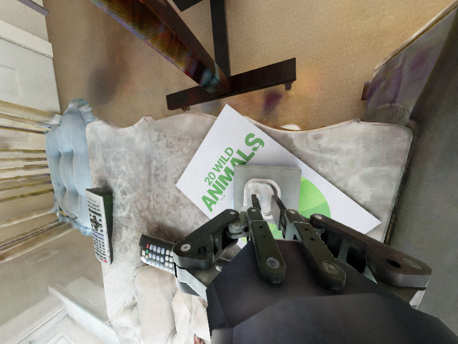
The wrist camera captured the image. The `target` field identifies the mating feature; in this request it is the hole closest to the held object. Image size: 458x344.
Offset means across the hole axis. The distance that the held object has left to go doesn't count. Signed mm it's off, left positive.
3.6 mm
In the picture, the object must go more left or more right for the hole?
More right
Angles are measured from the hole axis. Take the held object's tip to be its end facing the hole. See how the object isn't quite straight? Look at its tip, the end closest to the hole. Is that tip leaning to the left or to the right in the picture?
Left
